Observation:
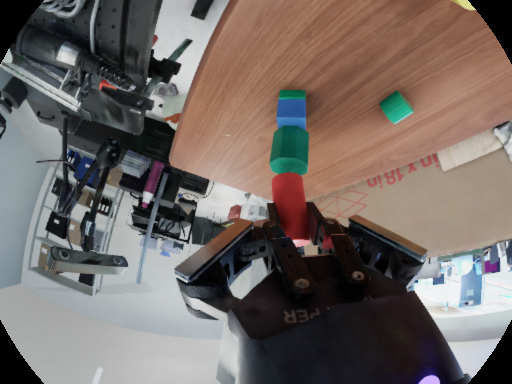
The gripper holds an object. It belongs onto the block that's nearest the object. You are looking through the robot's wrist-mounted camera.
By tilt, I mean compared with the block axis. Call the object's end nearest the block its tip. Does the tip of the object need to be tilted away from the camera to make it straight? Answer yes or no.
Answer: no
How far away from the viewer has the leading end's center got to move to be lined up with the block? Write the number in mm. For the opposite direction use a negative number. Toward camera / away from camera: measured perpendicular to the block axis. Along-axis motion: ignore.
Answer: 1
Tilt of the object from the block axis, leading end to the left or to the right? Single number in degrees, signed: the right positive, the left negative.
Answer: -9
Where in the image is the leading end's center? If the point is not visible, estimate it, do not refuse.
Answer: (287, 180)
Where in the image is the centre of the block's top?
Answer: (288, 168)
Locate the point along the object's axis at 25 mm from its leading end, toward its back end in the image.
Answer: (289, 204)
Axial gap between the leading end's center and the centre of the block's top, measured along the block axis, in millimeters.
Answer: 14 mm
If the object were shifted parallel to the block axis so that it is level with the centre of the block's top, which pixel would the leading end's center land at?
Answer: (288, 167)
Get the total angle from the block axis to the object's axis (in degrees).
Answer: 10
